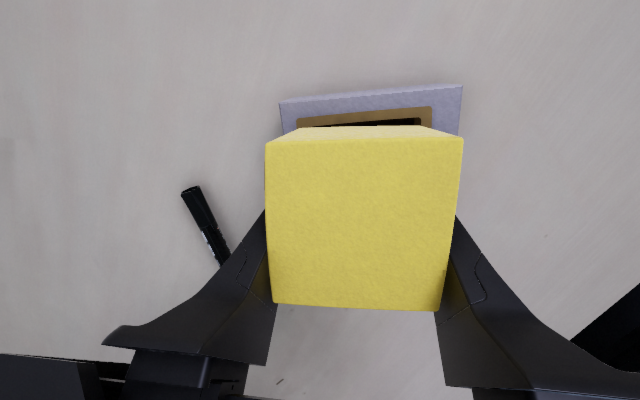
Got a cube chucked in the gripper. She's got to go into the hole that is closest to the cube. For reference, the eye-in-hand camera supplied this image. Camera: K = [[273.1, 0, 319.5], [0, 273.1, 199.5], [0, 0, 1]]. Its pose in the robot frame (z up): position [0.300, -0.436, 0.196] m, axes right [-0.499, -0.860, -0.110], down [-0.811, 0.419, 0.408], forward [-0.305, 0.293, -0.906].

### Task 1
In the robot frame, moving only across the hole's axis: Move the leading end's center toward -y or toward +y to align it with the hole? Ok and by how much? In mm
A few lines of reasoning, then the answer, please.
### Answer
Move to the right ≈ 3.9 mm, along [-0.39, -0.92, 0.00]
Move away from the viewer ≈ 0.9 mm, along [-0.92, 0.39, 0.00]
y: 3.9 × -0.92 + 0.9 × 0.39 = -3.2 mm
So: 3.2 mm -y
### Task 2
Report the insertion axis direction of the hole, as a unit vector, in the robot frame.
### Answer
[0.00, 0.00, -1.00]
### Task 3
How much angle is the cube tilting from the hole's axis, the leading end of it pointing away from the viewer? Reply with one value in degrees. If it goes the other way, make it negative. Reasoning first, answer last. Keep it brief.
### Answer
Leading end at (356, 185)
50 mm back along its center line: (356, 224)
If it were straight, that would be at (358, 234)
The difference has a component of 10.5 px toward the viewer
At about 2.41 px/mm, that's 10.5 / 2.41 = 4.4 mm
Its tail end leans asin(4.4 / 50) = 5° that way, so its leading end points away from the viewer
So: +5
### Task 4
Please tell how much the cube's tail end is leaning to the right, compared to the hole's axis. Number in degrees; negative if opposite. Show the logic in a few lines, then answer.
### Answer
Leading end at (356, 185)
50 mm back along its center line: (356, 224)
If it were straight, that would be at (358, 234)
The difference has a component of 1.0 px to the left
At about 2.79 px/mm, that's 1.0 / 2.79 = 0.4 mm
Its tail end leans asin(0.4 / 50) = 0° that way
So: 0
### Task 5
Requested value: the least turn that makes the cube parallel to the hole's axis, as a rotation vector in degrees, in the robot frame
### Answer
[-2, -5, 0]
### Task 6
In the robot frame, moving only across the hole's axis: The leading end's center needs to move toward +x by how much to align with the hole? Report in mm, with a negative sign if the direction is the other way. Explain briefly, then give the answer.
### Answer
Move to the right ≈ 3.9 mm, along [-0.39, -0.92, 0.00]
Move away from the viewer ≈ 0.9 mm, along [-0.92, 0.39, 0.00]
x: 3.9 × -0.39 + 0.9 × -0.92 = -2.3 mm
So: -2.3
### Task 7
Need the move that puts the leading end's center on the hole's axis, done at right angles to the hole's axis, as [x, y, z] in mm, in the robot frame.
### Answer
[-2.4, -3.3, 0.0]
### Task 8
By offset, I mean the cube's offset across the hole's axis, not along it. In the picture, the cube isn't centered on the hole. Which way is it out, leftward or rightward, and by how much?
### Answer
Leftward, 3.9 mm
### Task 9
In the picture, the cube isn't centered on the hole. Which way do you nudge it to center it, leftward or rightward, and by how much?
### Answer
Rightward, 3.9 mm
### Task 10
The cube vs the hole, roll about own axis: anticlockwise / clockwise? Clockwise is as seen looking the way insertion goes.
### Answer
Clockwise
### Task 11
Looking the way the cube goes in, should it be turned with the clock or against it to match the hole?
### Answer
Against it
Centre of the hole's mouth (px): (363, 176)
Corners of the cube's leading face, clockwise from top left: (295, 127), (423, 124), (412, 239), (301, 235)
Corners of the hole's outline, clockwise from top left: (303, 126), (422, 116), (416, 221), (315, 224)
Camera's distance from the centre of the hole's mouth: 16.2 cm
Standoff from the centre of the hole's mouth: 16.7 mm
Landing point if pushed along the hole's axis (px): (356, 175)
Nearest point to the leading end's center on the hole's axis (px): (364, 186)
